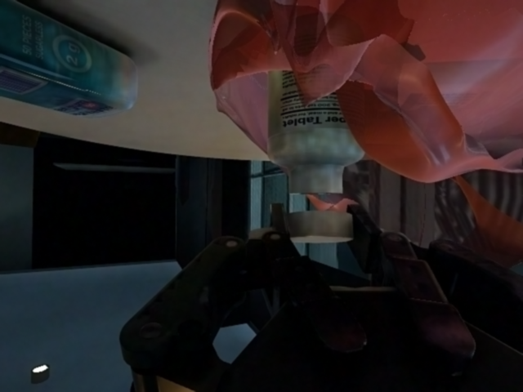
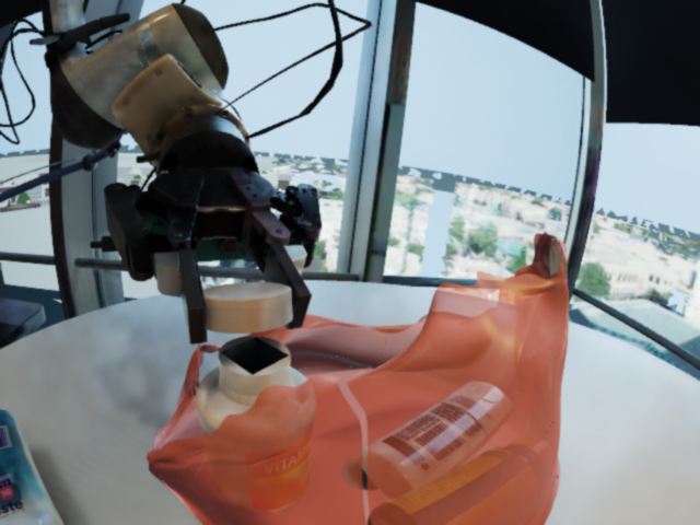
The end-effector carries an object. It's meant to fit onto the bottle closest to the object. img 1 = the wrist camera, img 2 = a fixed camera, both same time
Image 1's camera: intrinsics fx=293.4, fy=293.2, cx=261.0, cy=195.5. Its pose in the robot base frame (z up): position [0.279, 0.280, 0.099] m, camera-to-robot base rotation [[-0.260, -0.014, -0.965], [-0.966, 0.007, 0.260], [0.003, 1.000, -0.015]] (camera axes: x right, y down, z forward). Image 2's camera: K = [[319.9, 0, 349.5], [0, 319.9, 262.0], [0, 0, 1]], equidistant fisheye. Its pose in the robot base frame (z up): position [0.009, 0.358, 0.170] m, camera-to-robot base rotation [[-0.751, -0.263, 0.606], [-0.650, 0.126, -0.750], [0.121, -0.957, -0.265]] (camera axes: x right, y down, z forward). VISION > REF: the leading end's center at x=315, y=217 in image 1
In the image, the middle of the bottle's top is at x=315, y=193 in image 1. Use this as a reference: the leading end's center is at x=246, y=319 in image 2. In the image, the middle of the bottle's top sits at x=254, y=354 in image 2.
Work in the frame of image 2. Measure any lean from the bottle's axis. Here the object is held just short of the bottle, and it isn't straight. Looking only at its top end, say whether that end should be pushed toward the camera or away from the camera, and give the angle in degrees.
Toward the camera, 12°
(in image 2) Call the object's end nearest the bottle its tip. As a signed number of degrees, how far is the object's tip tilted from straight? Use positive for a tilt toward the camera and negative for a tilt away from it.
+12°
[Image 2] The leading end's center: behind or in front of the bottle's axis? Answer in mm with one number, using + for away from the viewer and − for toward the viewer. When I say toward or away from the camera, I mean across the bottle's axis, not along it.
6
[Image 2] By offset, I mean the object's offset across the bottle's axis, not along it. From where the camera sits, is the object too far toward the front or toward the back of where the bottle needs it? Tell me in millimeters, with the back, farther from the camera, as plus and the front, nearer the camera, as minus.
+6 mm
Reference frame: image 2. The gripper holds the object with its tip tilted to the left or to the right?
The tip is tilted to the right.
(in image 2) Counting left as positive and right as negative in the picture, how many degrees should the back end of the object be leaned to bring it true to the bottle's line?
-5°
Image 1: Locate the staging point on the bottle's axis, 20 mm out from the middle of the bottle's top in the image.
x=315, y=227
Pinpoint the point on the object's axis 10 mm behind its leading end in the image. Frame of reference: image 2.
x=244, y=296
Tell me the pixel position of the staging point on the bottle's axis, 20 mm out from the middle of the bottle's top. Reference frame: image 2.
x=254, y=311
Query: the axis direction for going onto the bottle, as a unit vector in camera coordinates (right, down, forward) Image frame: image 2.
[-0.12, 0.96, 0.27]
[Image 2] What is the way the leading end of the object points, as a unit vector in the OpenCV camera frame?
[0.02, 1.00, 0.10]
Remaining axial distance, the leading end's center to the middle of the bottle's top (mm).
13 mm
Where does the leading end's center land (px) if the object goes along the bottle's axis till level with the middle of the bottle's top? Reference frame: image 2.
x=247, y=346
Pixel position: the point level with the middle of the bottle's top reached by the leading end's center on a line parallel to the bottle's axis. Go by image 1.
x=315, y=193
